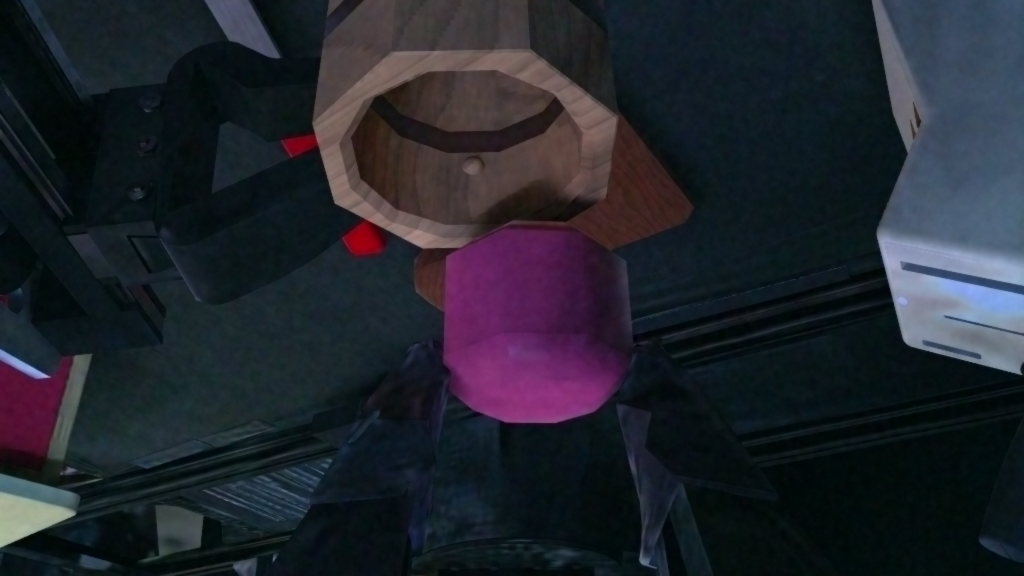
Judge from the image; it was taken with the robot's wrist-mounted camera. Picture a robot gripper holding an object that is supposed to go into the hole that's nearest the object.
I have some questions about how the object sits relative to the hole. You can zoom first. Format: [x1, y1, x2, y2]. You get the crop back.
[180, 20, 720, 560]
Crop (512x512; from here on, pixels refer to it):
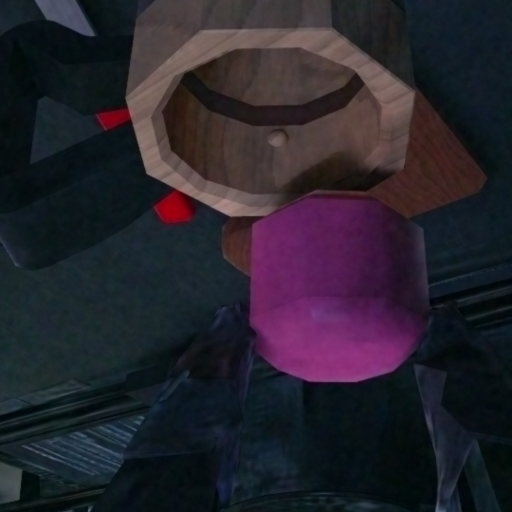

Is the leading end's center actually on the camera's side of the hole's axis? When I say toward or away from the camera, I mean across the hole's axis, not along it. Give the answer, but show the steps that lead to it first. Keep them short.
Leading end at [334, 219], hole at [274, 134]
Gap along the axis ≈ 5.2 mm
Pushed straight in, it lands at [333, 194]
Its miss has a component of 61.2 px away from the camera
Scale that way ≈ 3.91 px/mm
Offset = 61.2 / 3.91 = 15.7 mm
So: no

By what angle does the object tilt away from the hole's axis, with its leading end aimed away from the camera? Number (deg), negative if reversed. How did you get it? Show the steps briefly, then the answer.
If it were straight, the object would be seen about 55° from end-on
It's seen about 60° from end-on
Its tail end leans 60 - 55 = 5° away from the camera, so its leading end points towards the camera
So: -5

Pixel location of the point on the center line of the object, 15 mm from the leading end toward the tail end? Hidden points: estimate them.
[336, 302]

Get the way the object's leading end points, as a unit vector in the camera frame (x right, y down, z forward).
[-0.01, -0.88, 0.47]

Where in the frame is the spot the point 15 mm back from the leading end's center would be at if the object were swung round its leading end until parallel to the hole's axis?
[337, 298]
